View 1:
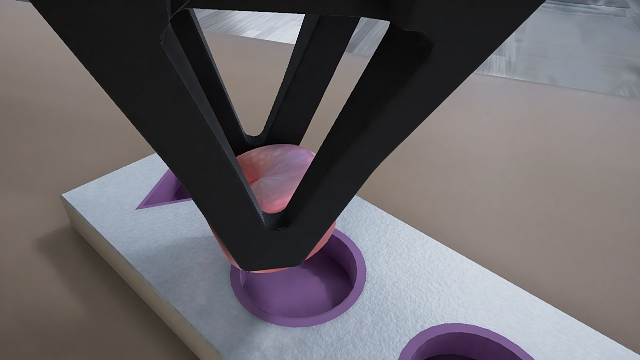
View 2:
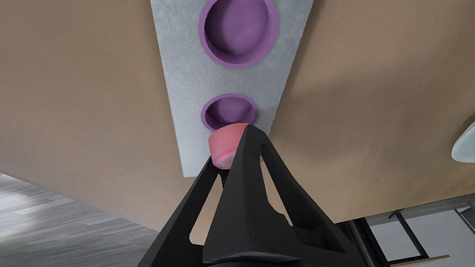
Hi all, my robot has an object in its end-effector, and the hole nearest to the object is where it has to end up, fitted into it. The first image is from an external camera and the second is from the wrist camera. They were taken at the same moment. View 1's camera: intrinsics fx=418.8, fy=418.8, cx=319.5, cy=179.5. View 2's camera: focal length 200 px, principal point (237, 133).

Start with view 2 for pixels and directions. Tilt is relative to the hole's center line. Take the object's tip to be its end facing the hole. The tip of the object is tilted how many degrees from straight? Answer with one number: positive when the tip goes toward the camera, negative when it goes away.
+13.5°
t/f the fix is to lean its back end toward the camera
true
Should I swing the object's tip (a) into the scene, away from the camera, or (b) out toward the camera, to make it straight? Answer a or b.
a
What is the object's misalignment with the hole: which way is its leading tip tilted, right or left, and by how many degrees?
Left, 7.5 degrees
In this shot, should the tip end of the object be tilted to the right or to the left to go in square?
It should be tilted to the right.
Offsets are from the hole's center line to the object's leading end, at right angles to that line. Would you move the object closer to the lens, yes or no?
Yes
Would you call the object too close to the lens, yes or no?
No
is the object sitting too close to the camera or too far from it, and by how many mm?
too far from the camera, 7.2 mm
